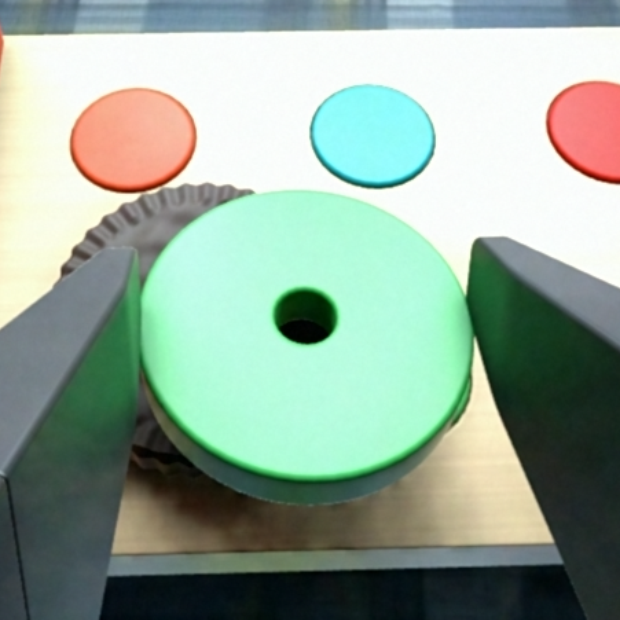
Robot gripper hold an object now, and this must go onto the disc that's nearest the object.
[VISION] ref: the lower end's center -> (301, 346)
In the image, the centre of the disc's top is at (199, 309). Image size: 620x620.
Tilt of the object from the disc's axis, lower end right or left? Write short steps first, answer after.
Lower end at (301, 346)
10 mm back along its center line: (306, 306)
If it were straight, that would be at (305, 318)
The difference has a component of 2.1 px right
At about 8.0 px/mm, that's 2.1 / 8.0 = 0.3 mm
Its top leans asin(0.3 / 10) = 2° that way, so its lower end points left
=> left
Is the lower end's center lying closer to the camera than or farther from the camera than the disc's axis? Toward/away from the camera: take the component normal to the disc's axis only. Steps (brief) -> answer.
Lower end at (301, 346), disc at (199, 309)
Gap along the axis ≈ 8.4 mm
Pushed straight on, it lands at (299, 368)
Its miss has a component of 61.5 px closer to the camera
Scale that way ≈ 6.54 px/mm
Offset = 61.5 / 6.54 = 9.4 mm
=> closer
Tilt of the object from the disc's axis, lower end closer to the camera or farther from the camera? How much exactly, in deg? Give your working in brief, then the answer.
If it were straight, the object would be seen about 21° from end-on
It's seen about 31° from end-on
Its top leans 31 - 21 = 10° farther from the camera, so its lower end points closer to the camera
=> closer, 10 degrees
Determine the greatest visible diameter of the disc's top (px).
302 px
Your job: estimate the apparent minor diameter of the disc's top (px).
278 px
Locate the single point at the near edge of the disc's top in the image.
(197, 463)
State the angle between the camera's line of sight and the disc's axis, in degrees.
23 degrees
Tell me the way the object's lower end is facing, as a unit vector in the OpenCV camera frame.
[-0.03, 0.66, 0.75]
